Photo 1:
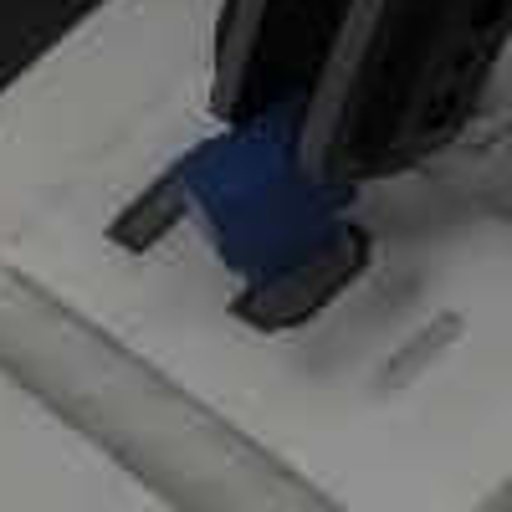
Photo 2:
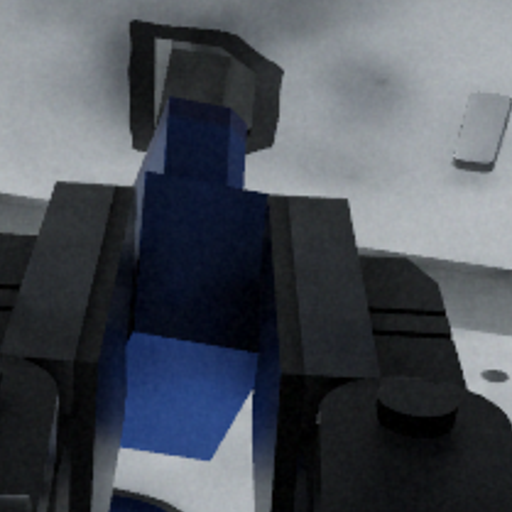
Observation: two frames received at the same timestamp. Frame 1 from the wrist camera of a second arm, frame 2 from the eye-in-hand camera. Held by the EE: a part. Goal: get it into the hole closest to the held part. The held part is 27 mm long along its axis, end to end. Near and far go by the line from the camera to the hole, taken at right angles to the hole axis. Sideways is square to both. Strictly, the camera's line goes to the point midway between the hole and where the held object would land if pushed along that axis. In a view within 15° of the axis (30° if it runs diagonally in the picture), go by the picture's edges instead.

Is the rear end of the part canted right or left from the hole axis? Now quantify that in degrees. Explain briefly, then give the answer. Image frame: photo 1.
Leading end at [292, 250]
20 mm back along its center line: [264, 174]
If it were straight, that would be at [248, 174]
The difference has a component of 14.0 px right
At about 7.32 px/mm, that's 14.0 / 7.32 = 1.9 mm
Its rear end leans asin(1.9 / 20) = 5° that way, so its leading end points left
Answer: right, 5°
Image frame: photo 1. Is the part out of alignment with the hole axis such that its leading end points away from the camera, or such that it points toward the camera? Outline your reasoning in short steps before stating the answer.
If it were straight, the part would be seen about 44° from end-on
It's seen about 39° from end-on
Its rear end leans 44 - 39 = 5° toward the camera, so its leading end points away from the camera
Answer: away
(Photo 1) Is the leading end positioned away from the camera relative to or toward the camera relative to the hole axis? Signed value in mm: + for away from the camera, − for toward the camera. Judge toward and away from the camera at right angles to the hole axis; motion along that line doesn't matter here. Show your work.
Photo 1: leading end at [292, 250], hole at [306, 276]
Photo 2: leading end at [189, 153], hole at [203, 98]
Let g be the gap along the axis, d the offset away from photo 1's camera, and s the offset to the right in photo 1
s ≈ 0.2 mm
In photo 1 it looks 4.8 mm out along the axis: 0.67 g + 0.74 d = 4.8
In photo 2 it looks 5.4 mm out along the axis: 0.84 g - 0.14 d - 0.52 s = 5.4
Solving: g = 6.6 mm, d = 0.5 mm
Answer: 0.5
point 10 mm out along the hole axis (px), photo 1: [285, 240]
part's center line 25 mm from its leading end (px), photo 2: [174, 384]
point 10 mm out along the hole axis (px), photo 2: [187, 184]
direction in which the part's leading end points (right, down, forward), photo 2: [0.06, -0.79, 0.62]
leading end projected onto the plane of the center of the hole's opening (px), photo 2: [199, 96]
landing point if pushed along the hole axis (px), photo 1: [306, 273]
